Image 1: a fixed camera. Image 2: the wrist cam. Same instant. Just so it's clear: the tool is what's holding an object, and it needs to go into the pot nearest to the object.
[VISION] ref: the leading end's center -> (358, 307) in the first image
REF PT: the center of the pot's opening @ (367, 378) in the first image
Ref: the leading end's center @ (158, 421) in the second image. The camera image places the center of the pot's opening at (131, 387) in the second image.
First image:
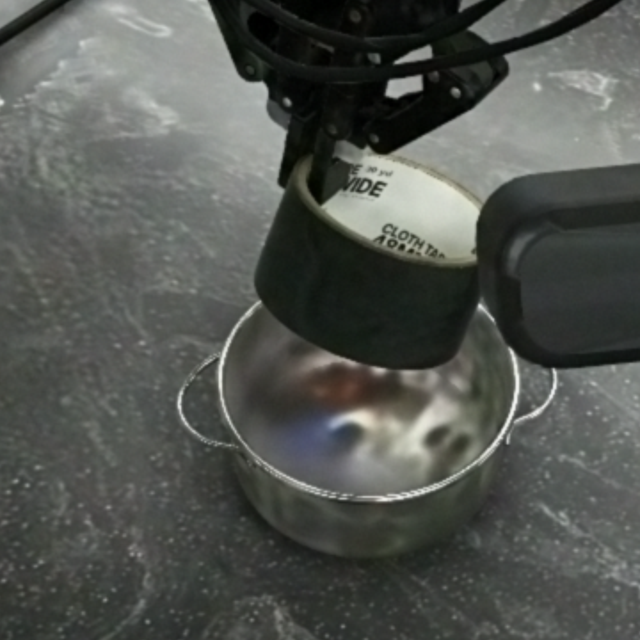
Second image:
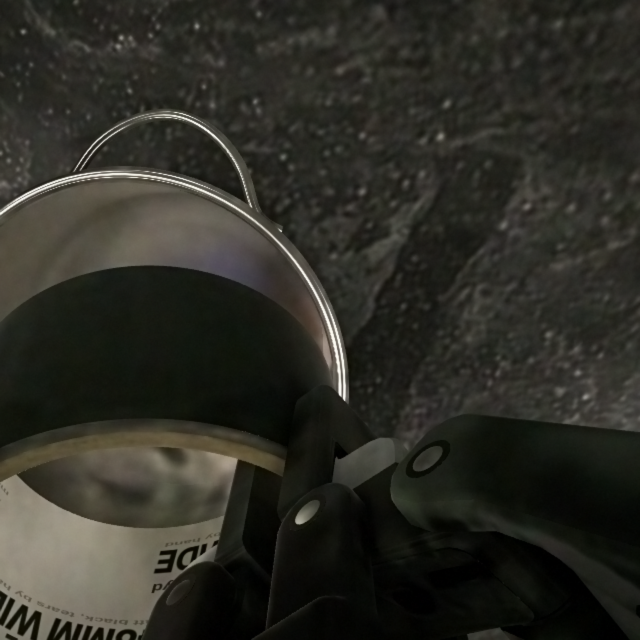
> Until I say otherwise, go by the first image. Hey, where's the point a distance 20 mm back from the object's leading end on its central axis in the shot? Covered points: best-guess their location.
(374, 265)

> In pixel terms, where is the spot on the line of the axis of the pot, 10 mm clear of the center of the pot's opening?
(368, 362)

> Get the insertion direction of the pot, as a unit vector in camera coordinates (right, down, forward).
[0.01, 0.63, 0.78]

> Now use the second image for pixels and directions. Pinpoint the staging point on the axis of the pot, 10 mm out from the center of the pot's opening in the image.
(119, 398)

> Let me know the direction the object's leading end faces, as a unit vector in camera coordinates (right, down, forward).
[-0.15, -0.55, 0.82]

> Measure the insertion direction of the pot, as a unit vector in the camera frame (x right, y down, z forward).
[0.06, -0.18, 0.98]

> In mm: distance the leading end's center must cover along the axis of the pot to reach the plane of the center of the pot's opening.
26.0 mm

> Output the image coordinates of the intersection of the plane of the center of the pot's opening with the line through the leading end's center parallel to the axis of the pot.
(185, 391)

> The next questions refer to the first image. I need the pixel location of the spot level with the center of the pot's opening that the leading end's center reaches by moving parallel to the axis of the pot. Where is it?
(357, 349)

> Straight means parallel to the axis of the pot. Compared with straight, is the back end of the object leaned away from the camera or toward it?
Away from the camera

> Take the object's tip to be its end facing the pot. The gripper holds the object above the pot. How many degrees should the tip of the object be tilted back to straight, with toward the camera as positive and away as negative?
-19.8°

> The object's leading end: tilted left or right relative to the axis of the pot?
left

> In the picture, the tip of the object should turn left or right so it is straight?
right

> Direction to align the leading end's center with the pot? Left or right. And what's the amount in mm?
4.4 mm right

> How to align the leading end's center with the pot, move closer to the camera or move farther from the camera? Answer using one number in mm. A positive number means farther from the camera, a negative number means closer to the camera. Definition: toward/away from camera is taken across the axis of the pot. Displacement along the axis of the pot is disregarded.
-15.0
